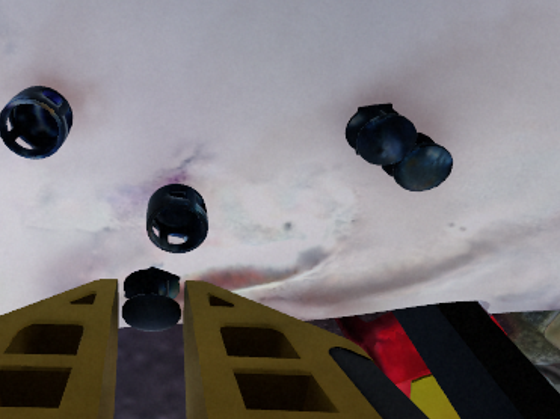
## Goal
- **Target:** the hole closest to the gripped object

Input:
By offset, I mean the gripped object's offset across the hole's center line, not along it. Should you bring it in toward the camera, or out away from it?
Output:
In toward the camera

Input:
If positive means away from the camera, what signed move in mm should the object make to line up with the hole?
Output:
-5 mm

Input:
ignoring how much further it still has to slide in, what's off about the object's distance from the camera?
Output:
it's too far

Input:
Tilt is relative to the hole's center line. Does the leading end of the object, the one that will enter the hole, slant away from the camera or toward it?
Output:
toward

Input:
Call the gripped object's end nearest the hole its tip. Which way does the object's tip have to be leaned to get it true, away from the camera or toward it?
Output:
Away

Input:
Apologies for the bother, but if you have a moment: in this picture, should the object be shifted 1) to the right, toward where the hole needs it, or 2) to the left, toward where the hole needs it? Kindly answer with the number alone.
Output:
1
